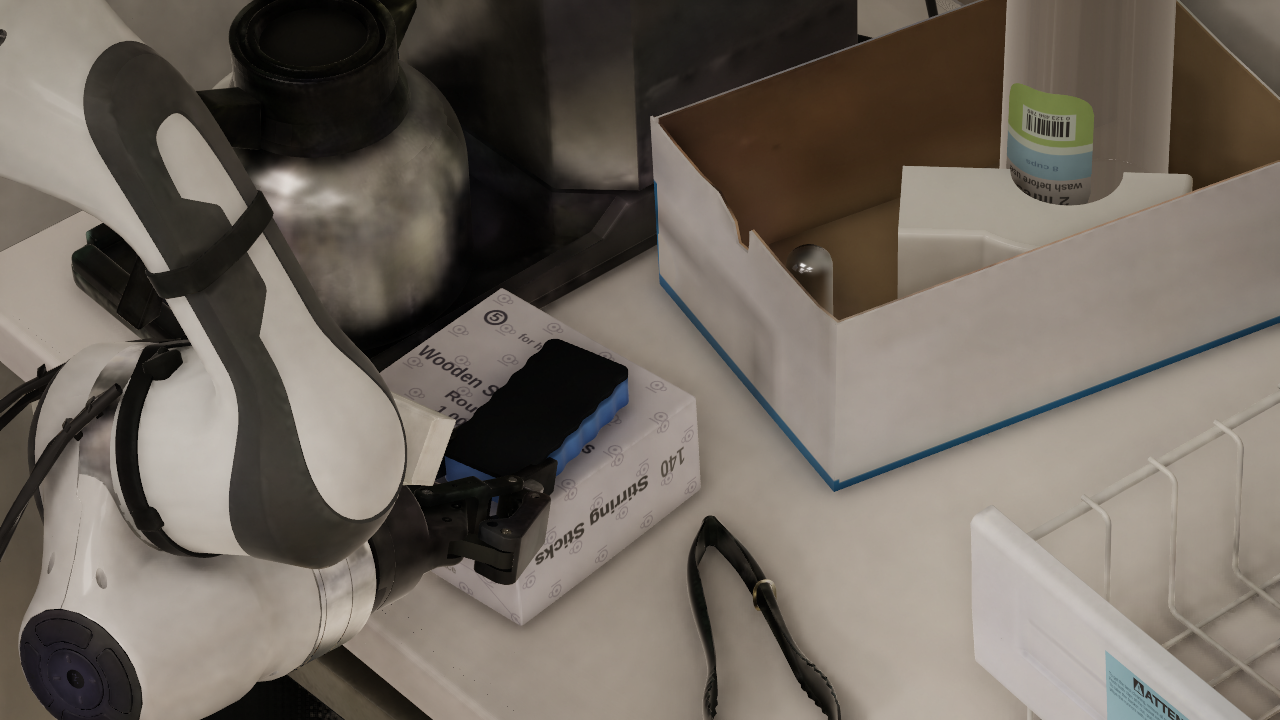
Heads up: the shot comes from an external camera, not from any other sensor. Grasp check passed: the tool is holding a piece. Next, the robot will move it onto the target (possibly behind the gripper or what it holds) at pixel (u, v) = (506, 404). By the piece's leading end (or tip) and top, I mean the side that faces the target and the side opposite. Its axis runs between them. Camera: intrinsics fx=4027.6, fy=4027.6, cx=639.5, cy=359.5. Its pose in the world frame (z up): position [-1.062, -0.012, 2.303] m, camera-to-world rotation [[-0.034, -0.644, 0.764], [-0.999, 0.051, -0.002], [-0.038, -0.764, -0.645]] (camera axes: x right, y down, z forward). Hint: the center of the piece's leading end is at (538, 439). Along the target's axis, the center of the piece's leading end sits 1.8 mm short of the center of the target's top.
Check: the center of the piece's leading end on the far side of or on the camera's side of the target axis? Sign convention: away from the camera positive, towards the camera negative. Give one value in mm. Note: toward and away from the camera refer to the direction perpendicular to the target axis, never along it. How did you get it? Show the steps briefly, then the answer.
Leading end at (538, 439), target at (506, 404)
Gap along the axis ≈ 1.8 mm
Pushed straight on, it lands at (538, 441)
Its miss has a component of 39.3 px towards the camera
Scale that way ≈ 1.23 px/mm
Offset = 39.3 / 1.23 = 32.0 mm
So: -32.0
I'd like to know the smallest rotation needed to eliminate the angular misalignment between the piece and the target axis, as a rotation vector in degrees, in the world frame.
[0, 1, 0]
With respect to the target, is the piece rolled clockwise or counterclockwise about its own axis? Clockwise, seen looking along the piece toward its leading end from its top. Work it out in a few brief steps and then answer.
Across its leading end, its midline runs from (498, 422) to (578, 456)
Matched to the target, that would run from (503, 418) to (573, 460)
So it's rolled about 9° counterclockwise
So: Counterclockwise
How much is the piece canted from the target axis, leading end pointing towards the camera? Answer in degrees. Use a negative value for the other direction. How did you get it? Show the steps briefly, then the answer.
If it were straight, the piece would be seen about 49° from end-on
It's seen about 48° from end-on
Its top leans 49 - 48 = 1° towards the camera, so its leading end points away from the camera
So: -1
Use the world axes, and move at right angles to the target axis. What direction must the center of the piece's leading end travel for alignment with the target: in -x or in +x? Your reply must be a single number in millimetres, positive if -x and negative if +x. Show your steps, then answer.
Move right ≈ -15.4 mm, along [0.04, -1.00, 0.00]
Move away from the camera ≈ 32.0 mm, along [1.00, 0.04, 0.00]
x: -15.4 × 0.04 + 32.0 × 1.0 = 31.4 mm
So: -31.4
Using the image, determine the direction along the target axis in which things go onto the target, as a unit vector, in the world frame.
[0.00, 0.00, -1.00]
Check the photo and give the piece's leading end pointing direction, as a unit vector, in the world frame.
[0.01, 0.00, -1.00]
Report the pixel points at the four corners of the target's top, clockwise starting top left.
(317, 414), (501, 285), (696, 395), (511, 533)
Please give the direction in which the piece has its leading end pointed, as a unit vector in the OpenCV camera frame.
[0.04, 0.76, 0.65]
